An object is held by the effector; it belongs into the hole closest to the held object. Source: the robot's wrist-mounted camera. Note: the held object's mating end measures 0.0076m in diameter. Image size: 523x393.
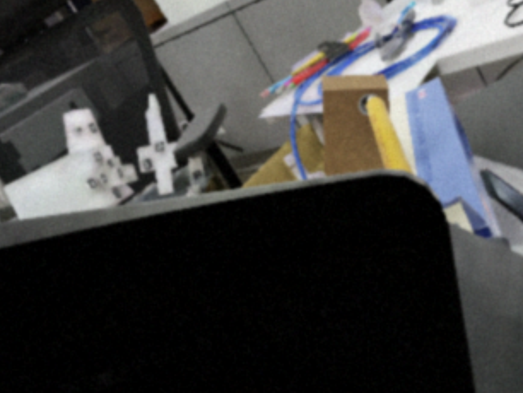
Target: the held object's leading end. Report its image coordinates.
[373, 99]

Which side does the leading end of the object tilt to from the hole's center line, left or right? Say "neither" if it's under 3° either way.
neither

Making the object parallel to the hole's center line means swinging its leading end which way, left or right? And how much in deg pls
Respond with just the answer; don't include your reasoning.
Right, 0.8°

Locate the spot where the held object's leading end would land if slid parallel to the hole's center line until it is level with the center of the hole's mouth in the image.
[370, 89]

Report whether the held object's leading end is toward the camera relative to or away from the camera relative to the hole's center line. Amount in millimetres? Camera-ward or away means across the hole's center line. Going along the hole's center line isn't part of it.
Toward, 6.9 mm

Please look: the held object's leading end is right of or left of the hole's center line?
Right

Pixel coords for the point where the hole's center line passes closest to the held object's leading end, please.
[372, 115]

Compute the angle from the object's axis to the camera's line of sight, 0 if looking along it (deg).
14.4°

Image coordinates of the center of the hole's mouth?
[369, 104]

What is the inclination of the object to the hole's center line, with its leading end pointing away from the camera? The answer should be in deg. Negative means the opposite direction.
1.5

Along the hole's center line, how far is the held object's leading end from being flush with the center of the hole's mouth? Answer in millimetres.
Can't tell exactly from this far: roughly 0 to 26 mm. A closer look would settle it.

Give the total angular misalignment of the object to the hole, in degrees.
1.7°
